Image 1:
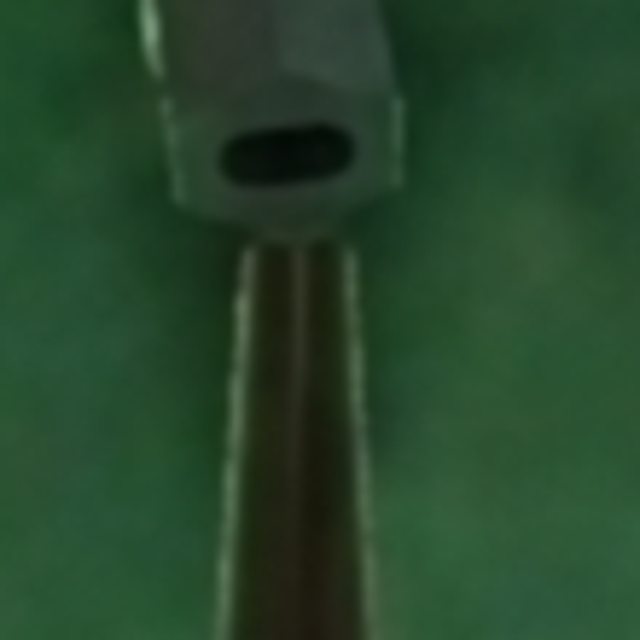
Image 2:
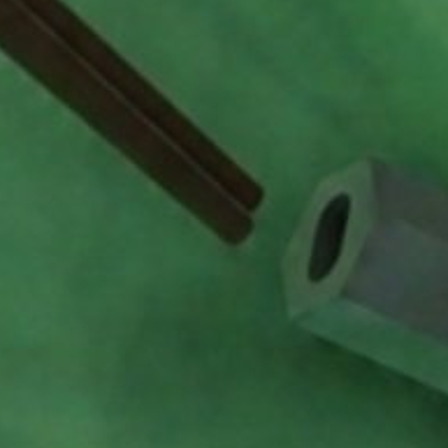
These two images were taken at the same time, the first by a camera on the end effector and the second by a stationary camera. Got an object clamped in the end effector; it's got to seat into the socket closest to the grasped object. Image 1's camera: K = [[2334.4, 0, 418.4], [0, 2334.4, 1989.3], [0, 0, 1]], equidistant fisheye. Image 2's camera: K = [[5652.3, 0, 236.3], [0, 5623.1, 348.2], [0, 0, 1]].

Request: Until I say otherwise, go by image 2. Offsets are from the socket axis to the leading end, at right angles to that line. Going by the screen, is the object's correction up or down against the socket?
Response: The correction is up on the screen.

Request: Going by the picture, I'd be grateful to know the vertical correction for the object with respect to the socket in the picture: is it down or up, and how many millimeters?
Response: Up, 2 mm

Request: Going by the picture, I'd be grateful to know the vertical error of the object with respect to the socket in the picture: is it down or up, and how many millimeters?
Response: Down, 2 mm

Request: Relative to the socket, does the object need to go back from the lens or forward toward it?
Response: Forward toward the lens, 3 mm.

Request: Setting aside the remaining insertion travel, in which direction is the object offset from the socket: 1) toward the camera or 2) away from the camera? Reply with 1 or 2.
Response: 2

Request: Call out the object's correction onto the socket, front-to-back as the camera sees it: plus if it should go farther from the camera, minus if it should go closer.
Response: -3 mm

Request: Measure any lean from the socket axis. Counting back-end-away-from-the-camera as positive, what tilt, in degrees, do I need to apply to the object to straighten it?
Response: 14 degrees

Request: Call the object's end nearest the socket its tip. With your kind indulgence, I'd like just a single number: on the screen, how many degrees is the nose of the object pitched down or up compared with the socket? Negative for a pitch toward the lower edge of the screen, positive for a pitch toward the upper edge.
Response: -14°

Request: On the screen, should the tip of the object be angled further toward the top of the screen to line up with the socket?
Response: Yes
